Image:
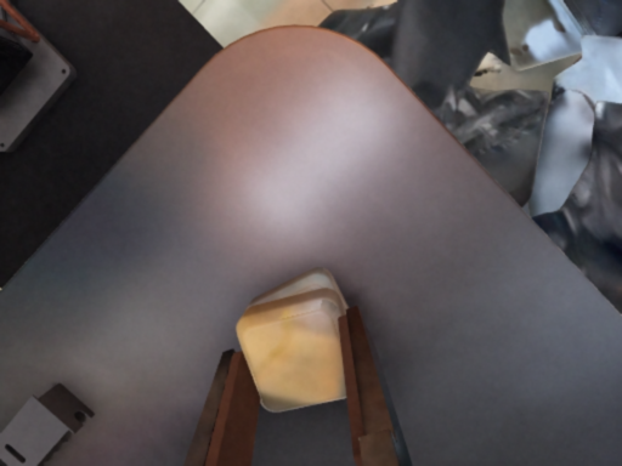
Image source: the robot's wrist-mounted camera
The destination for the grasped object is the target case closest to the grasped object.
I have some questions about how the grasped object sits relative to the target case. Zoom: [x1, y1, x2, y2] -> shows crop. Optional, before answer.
[240, 240, 420, 420]
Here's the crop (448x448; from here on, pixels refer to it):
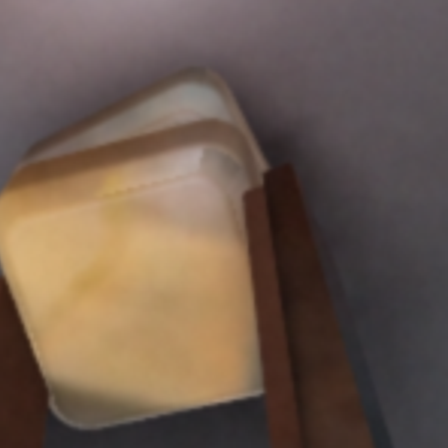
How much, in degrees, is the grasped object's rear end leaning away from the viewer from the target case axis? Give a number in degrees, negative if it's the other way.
2
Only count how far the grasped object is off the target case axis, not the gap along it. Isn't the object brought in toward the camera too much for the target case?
No
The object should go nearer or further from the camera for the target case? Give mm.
Nearer, 2 mm.
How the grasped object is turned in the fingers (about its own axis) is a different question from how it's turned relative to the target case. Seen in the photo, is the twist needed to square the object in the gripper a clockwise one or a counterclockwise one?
It's a counterclockwise twist.
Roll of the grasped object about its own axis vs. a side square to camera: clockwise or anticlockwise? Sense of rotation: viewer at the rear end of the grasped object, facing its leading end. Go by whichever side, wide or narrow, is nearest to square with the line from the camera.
anticlockwise
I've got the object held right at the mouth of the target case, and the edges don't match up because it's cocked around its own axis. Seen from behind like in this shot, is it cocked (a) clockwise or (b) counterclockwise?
a
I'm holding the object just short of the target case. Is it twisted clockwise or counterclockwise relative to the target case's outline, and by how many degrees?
Clockwise, 11 degrees.
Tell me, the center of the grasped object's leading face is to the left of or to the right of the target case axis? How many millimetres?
0 mm
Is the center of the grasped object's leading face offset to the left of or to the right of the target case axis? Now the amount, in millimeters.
0 mm
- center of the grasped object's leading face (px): (153, 255)
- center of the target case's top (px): (153, 240)
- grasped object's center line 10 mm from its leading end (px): (144, 291)
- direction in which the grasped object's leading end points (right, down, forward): [0.10, -0.16, 0.98]
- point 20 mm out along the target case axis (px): (135, 309)
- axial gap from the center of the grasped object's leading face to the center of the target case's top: 1 mm
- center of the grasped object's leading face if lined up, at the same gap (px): (153, 243)
